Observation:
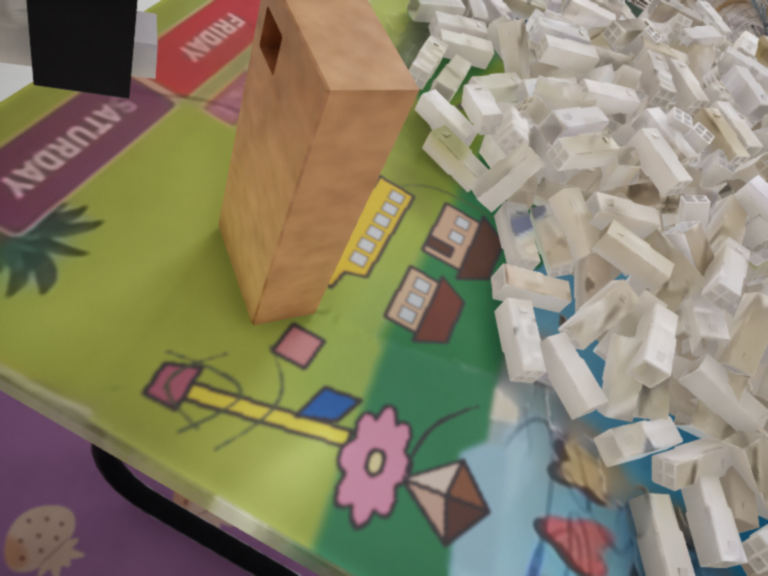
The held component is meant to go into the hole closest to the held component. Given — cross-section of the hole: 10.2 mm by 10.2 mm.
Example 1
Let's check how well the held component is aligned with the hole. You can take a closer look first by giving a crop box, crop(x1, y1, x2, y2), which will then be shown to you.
crop(0, 0, 400, 400)
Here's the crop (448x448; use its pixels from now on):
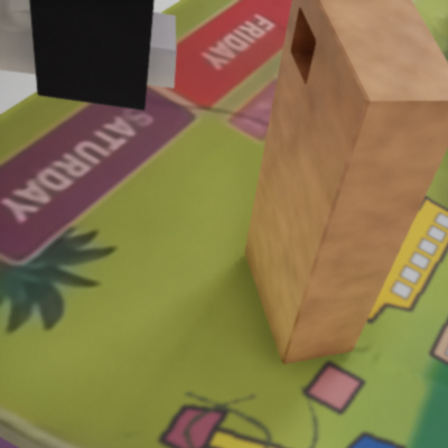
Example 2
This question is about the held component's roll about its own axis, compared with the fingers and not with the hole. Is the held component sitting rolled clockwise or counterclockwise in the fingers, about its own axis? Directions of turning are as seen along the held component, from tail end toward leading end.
Clockwise
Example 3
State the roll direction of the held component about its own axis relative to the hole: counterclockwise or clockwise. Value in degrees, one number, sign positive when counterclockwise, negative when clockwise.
-8
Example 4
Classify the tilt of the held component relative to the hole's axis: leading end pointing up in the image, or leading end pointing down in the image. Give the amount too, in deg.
Down, 7°
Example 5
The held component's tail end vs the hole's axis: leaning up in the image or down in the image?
Up
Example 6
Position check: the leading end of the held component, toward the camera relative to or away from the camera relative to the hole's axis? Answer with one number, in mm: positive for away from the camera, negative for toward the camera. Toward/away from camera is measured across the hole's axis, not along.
-2.7
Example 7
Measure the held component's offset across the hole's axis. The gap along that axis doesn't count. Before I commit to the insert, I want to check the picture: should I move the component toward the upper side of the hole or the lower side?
Move it toward the upper side in the picture.
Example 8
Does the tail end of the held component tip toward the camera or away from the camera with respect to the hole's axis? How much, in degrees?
Away, 8°
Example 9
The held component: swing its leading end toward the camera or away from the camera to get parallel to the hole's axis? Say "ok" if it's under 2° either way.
Away
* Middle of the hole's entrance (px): (302, 46)
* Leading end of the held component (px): (174, 52)
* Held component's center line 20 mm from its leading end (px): (42, 33)
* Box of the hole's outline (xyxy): [290, 5, 316, 86]
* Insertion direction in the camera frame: [0.87, -0.16, 0.47]
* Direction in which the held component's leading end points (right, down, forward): [0.92, 0.00, 0.39]
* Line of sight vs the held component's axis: 87°
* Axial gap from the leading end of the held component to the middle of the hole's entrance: 24.2 mm
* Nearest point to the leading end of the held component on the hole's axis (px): (170, 42)
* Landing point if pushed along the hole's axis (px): (308, 55)
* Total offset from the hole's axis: 3.2 mm
